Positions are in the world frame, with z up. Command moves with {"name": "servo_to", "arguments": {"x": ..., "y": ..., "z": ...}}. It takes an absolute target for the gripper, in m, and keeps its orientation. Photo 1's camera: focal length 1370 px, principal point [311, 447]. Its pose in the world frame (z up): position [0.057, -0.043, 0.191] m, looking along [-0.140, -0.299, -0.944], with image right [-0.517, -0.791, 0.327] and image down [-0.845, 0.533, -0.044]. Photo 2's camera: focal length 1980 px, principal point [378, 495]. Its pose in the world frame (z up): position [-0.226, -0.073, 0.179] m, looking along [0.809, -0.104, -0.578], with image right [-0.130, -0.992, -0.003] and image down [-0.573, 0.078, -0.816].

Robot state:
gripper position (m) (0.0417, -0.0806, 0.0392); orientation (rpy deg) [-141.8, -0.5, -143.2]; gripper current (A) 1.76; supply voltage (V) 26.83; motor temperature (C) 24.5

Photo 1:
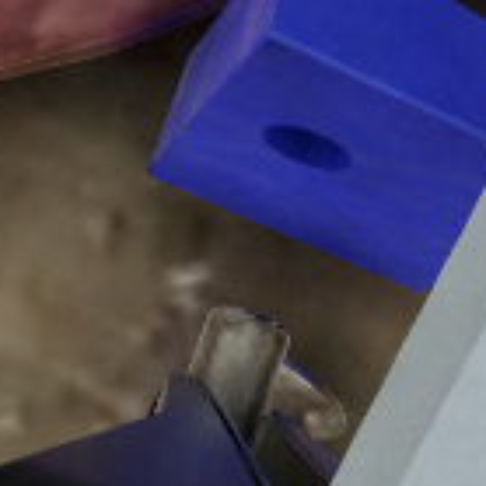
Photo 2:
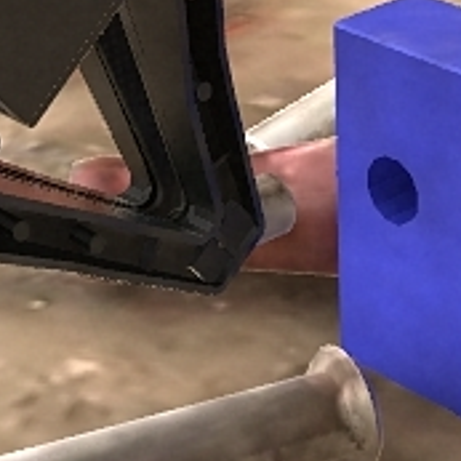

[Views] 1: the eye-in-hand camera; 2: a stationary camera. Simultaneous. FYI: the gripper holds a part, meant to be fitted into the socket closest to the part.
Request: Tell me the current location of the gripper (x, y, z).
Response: (0.0417, -0.0806, 0.0392)

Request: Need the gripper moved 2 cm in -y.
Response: {"name": "servo_to", "arguments": {"x": 0.0417, "y": -0.1006, "z": 0.0392}}
